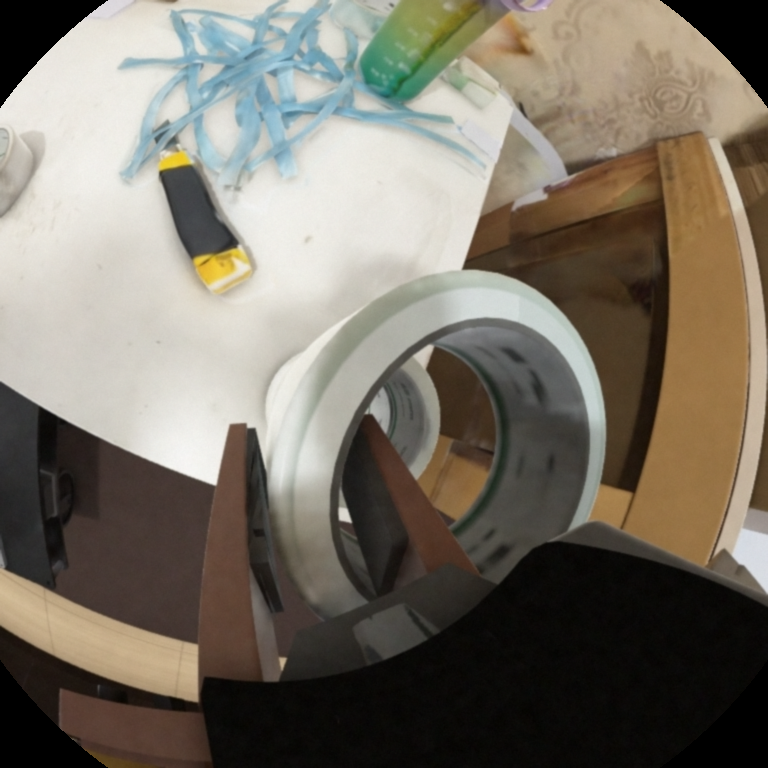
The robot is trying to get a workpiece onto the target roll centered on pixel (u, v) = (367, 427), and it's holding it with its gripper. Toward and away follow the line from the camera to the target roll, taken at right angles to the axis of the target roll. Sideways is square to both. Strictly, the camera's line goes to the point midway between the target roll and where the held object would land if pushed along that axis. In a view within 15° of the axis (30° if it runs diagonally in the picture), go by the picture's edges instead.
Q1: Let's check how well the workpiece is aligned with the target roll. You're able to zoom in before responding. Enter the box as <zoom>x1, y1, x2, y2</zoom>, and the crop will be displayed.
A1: <zoom>160, 160, 580, 580</zoom>
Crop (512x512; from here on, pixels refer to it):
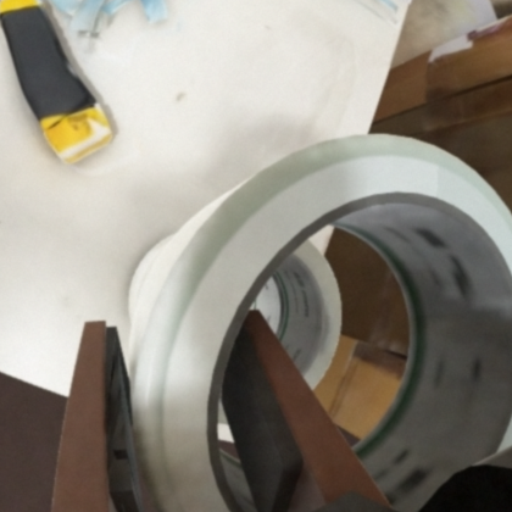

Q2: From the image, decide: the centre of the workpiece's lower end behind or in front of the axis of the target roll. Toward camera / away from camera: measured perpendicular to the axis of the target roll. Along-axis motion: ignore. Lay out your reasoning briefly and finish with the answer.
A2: Leading end at (309, 353), target roll at (253, 326)
Gap along the axis ≈ 79.3 mm
Pushed straight on, it lands at (225, 312)
Its miss has a component of 31.4 px toward the viewer
Scale that way ≈ 1.9 px/mm
Offset = 31.4 / 1.9 = 16.5 mm
=> in front

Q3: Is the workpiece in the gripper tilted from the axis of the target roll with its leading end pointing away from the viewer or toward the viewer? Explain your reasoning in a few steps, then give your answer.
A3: If it were straight, the workpiece would be seen about 34° from end-on
It's seen about 29° from end-on
Its tail end leans 34 - 29 = 5° toward the viewer, so its leading end points away from the viewer
=> away
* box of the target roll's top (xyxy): [144, 217, 342, 426]
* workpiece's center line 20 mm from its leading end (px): (344, 369)
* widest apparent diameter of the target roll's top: 211 px
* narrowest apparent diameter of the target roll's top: 193 px
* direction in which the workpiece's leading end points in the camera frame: [-0.36, -0.03, 0.93]
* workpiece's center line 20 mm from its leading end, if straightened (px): (349, 371)
